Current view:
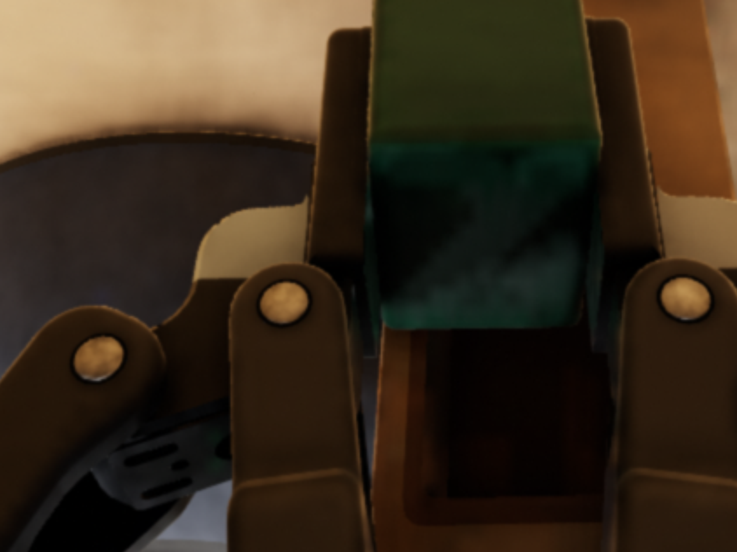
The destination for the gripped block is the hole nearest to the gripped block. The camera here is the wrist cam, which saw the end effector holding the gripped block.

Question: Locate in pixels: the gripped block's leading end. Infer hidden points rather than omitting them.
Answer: [476, 216]
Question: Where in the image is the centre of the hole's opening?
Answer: [528, 347]
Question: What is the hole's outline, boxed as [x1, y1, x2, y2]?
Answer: [420, 216, 645, 498]
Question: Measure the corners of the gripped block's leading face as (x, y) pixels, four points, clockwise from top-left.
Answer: [388, 117], [557, 114], [581, 332], [382, 335]
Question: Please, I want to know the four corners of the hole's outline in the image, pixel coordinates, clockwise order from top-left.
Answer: [431, 227], [622, 216], [645, 493], [420, 498]
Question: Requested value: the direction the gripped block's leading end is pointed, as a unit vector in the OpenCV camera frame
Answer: [0.03, 0.72, 0.70]
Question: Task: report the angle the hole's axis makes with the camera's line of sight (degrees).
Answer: 30
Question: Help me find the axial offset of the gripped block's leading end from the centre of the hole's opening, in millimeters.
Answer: 5.5
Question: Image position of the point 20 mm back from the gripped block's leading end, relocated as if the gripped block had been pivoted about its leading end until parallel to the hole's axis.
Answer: [457, 125]
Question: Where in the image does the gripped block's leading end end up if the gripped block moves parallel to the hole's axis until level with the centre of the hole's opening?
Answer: [481, 238]
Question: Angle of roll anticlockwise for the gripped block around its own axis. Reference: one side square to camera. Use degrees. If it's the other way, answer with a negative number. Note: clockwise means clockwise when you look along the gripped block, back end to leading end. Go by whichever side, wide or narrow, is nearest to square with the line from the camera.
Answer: 2
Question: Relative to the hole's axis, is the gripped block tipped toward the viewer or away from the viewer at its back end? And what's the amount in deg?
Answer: 3° away
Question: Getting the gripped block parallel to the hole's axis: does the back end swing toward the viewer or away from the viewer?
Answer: Toward
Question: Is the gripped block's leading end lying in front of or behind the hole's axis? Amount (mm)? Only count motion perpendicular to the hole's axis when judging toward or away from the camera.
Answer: 18.6 mm behind
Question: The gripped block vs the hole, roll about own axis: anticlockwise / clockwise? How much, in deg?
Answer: 3° anticlockwise
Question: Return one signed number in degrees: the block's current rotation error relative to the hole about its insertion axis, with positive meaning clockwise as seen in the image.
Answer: -3
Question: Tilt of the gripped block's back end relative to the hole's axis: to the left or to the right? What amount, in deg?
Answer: 8° right
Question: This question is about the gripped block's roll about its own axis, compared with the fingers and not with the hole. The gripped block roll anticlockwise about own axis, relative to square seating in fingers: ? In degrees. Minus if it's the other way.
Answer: 1
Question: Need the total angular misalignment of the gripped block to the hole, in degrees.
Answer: 9
